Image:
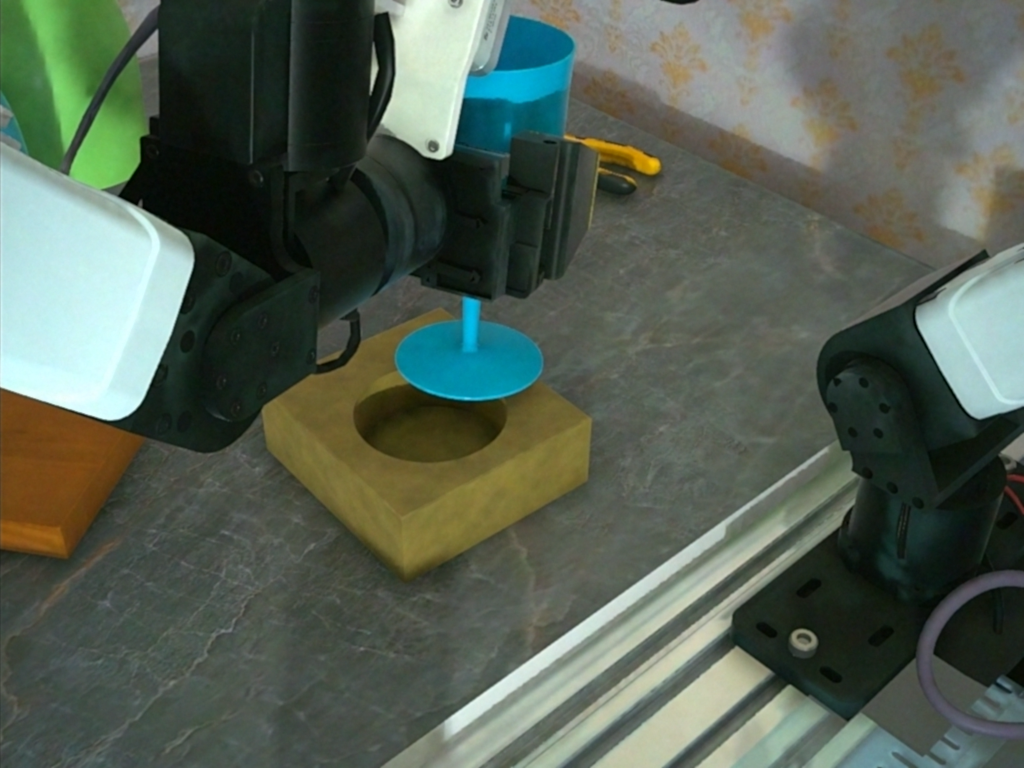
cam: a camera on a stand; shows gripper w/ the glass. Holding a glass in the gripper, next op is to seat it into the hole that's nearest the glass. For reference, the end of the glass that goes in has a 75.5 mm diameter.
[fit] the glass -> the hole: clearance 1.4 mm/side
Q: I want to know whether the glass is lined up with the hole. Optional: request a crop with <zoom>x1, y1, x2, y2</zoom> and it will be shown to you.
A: <zoom>110, 0, 740, 630</zoom>
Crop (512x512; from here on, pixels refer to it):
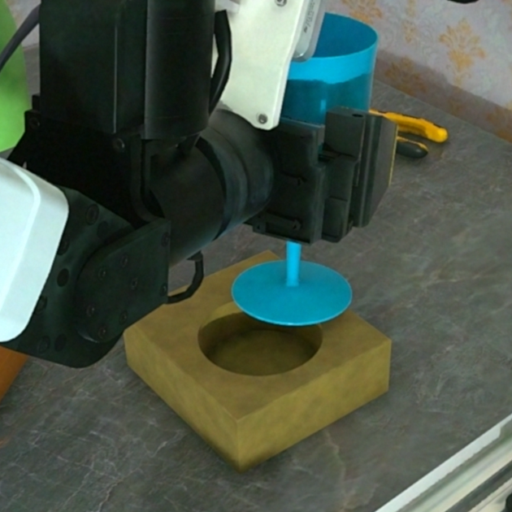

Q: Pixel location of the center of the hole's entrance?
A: [260, 334]

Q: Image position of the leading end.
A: [291, 292]

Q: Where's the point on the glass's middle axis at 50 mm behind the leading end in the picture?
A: [295, 221]

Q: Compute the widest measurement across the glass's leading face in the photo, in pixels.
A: 120 px

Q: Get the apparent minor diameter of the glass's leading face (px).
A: 63 px

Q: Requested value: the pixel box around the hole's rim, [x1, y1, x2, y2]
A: [197, 297, 322, 375]

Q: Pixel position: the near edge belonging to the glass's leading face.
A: [293, 325]

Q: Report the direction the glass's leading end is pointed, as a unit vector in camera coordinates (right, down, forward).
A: [-0.06, 0.84, 0.54]

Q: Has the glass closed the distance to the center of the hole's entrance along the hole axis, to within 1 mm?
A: no

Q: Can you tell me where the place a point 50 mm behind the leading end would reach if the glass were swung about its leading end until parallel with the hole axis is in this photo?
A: [291, 225]

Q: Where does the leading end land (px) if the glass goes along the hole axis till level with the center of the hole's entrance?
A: [292, 315]

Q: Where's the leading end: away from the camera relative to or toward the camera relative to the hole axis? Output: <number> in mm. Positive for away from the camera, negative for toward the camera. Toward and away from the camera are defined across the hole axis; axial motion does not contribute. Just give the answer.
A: 19.1

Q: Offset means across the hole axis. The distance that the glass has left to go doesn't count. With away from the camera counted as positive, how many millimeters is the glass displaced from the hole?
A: 19.1 mm

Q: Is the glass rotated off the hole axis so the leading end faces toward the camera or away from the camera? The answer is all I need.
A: toward

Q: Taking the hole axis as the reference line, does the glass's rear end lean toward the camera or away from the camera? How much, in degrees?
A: away, 4.7°

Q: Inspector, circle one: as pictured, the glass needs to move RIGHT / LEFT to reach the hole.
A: Left

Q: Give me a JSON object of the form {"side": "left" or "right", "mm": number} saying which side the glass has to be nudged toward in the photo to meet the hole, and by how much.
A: {"side": "left", "mm": 20.2}

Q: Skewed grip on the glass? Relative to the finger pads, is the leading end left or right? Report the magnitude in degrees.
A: left, 0.7°
